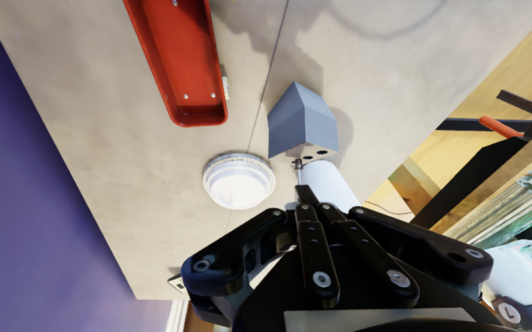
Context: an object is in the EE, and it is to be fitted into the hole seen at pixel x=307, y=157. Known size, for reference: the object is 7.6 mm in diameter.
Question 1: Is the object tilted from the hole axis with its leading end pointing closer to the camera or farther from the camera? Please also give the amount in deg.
Unclear from this view: probably between 6.0° closer and 23.0° farther. A closer look or another angle would help.
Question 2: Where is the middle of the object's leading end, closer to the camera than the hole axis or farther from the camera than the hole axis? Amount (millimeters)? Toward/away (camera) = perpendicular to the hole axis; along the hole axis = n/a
Hard to tell from this view: probably between 14 mm closer and 2 mm closer. A closer look or another angle would help.
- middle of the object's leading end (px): (298, 159)
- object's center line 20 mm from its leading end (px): (299, 181)
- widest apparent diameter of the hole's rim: 11 px
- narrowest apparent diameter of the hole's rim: 3 px
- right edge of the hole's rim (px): (313, 157)
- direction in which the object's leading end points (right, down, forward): [0.00, -0.94, 0.34]
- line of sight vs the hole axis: 71.2°
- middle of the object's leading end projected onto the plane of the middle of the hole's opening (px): (298, 156)
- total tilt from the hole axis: 3.8°
